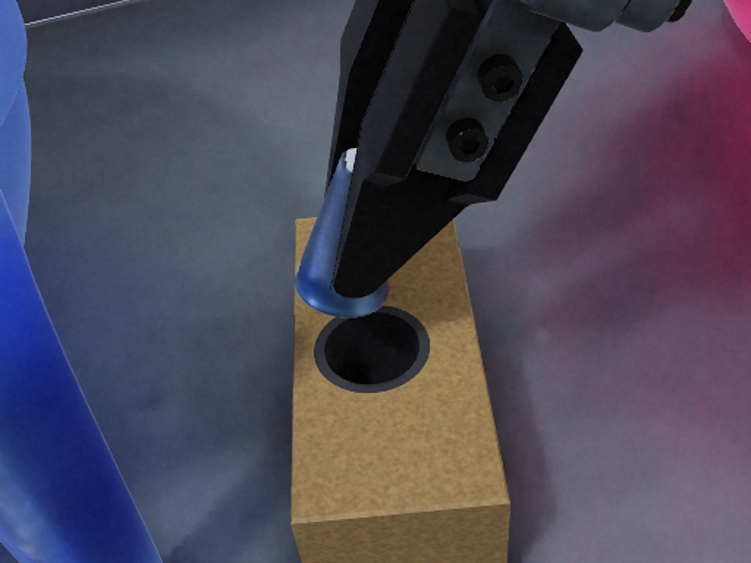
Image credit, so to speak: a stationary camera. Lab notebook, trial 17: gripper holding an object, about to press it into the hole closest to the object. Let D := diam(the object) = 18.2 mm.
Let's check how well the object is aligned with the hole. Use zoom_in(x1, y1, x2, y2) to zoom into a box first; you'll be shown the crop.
zoom_in(200, 190, 450, 440)
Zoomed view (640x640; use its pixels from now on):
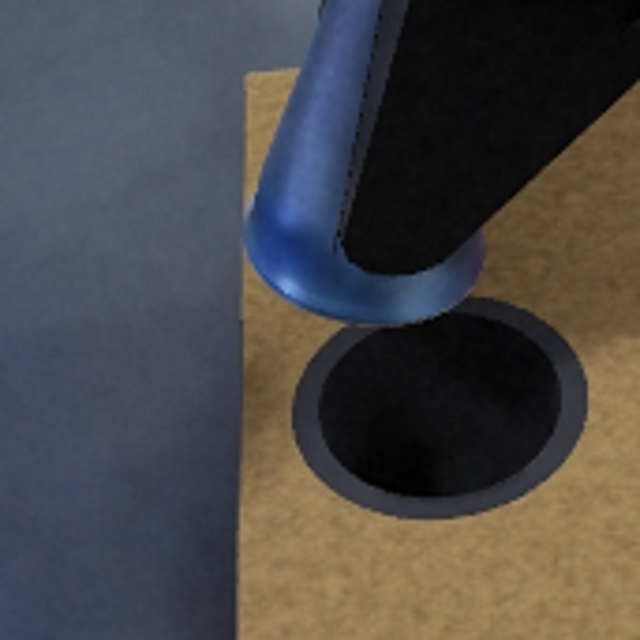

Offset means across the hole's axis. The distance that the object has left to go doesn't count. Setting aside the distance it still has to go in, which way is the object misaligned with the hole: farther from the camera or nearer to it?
Farther

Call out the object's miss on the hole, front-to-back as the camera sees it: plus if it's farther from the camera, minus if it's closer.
+1.9 mm
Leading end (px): x=364, y=241
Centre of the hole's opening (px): x=439, y=401
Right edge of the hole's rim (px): x=560, y=384
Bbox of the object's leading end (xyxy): [243, 162, 484, 326]
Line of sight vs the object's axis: 48.2°
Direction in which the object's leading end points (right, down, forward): [-0.14, 0.74, 0.66]
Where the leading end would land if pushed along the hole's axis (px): x=386, y=391
